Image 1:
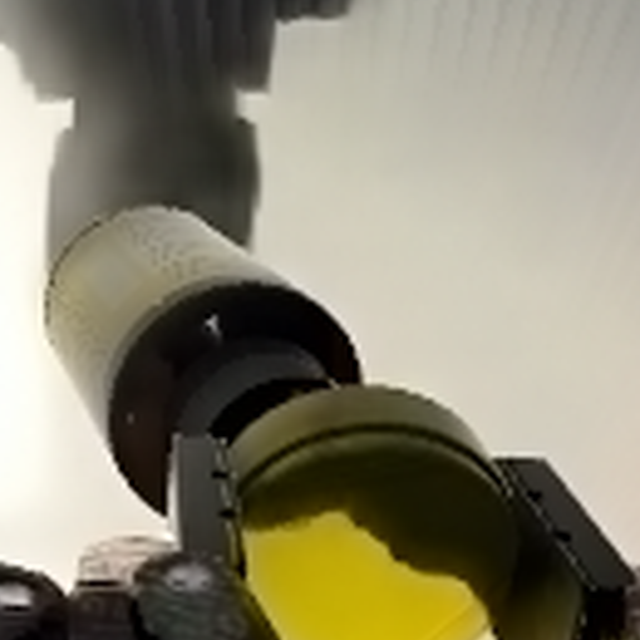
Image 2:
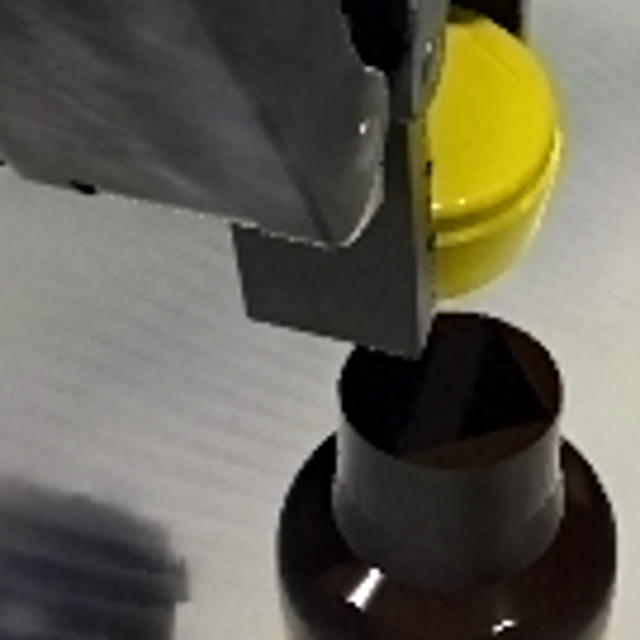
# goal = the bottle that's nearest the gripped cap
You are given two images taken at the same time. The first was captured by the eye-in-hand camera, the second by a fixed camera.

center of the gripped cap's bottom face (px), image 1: (349, 510)
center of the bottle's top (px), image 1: (285, 465)
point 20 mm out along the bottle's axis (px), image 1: (329, 515)
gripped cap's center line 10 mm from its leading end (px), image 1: (361, 553)
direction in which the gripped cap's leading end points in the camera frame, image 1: [0.04, -0.51, 0.86]
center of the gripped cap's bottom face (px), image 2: (391, 176)
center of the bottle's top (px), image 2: (450, 383)
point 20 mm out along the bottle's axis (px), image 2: (453, 262)
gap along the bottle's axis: 34.2 mm
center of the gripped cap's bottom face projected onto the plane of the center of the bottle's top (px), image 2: (391, 390)
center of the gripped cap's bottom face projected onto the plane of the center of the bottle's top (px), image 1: (268, 423)
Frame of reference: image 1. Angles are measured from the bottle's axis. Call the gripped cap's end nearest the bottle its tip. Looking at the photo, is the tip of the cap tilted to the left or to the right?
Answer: To the right.
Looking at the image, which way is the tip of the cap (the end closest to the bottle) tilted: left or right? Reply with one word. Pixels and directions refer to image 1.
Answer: right
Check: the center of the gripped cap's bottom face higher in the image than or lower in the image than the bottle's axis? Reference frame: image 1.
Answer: higher
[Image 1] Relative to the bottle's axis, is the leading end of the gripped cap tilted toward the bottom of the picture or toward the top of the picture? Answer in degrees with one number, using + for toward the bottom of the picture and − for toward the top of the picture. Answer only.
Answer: -9
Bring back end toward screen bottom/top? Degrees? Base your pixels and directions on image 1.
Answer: Toward screen top, 9°
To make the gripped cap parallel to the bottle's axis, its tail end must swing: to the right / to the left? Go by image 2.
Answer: left
